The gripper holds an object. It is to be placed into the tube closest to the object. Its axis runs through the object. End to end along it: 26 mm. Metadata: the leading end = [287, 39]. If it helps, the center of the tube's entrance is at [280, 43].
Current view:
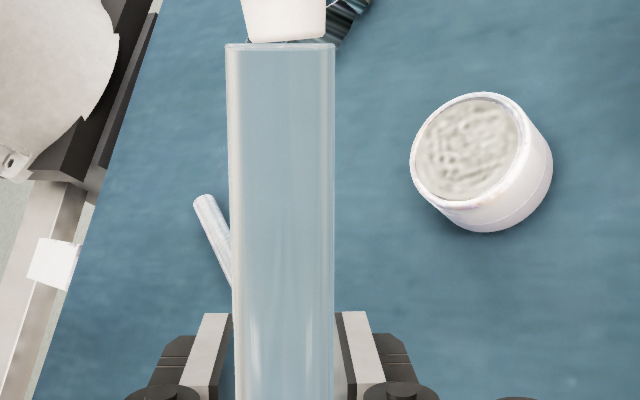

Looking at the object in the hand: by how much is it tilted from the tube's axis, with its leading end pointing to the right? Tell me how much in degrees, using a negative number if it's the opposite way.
5
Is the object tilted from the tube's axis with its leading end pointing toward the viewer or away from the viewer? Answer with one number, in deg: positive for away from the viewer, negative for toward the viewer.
-1
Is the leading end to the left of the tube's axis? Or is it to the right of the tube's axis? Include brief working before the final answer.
Leading end at [287, 39], tube at [280, 43]
Gap along the axis ≈ 0.7 mm
Pushed straight in, it lands at [287, 43]
Its miss has a component of 7.4 px to the right
Scale that way ≈ 5.12 px/mm
Offset = 7.4 / 5.12 = 1.4 mm
So: Right
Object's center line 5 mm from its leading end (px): [285, 14]
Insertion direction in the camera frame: [0.00, 0.98, 0.21]
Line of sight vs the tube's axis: 90°
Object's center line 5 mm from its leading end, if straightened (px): [287, 14]
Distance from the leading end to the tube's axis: 6.7 mm
